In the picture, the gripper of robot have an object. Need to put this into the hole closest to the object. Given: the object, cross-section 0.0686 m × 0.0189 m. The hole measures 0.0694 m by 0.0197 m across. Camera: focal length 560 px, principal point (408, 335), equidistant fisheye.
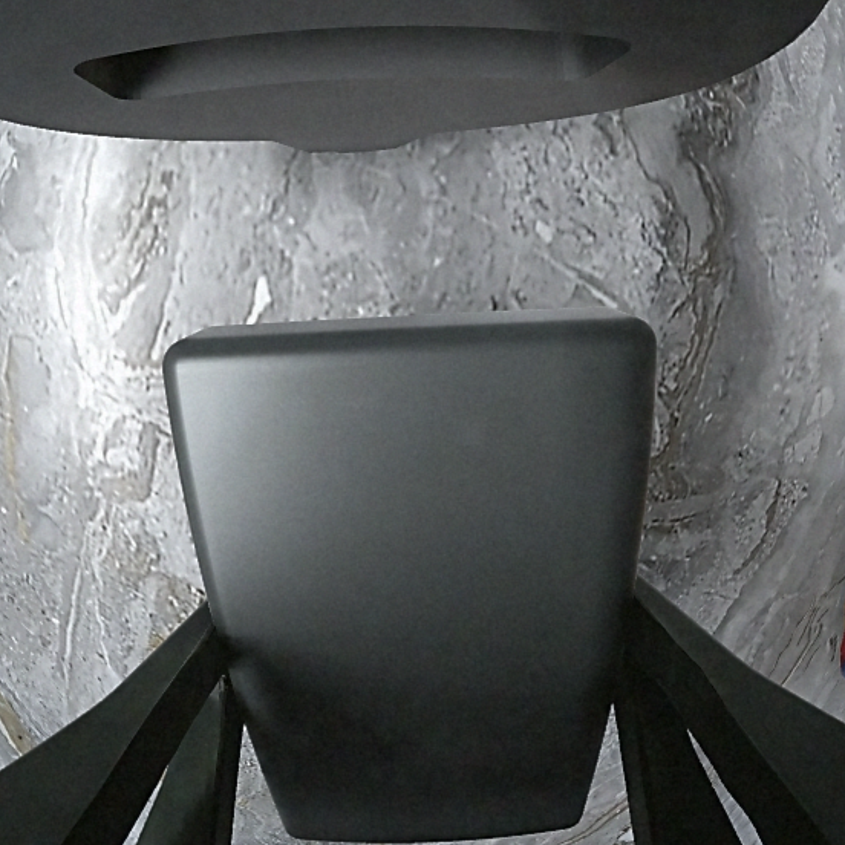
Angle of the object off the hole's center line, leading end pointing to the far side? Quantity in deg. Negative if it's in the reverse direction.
-1
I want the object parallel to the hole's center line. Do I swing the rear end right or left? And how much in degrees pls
0°
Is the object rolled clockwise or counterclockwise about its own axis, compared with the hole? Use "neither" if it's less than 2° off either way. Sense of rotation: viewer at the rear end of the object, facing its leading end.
counterclockwise
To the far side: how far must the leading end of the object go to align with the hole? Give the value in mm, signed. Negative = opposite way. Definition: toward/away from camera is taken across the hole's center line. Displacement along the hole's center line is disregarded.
-8.0
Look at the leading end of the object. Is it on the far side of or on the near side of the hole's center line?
far side
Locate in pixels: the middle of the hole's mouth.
(353, 56)
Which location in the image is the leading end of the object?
(407, 320)
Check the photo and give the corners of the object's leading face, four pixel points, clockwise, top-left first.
(157, 343), (201, 324), (615, 303), (659, 318)
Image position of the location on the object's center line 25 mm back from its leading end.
(415, 485)
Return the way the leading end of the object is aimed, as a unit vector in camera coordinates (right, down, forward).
[-0.05, -0.98, -0.17]
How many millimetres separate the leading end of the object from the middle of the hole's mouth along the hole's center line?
35.1 mm
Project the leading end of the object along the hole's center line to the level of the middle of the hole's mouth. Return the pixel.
(395, 72)
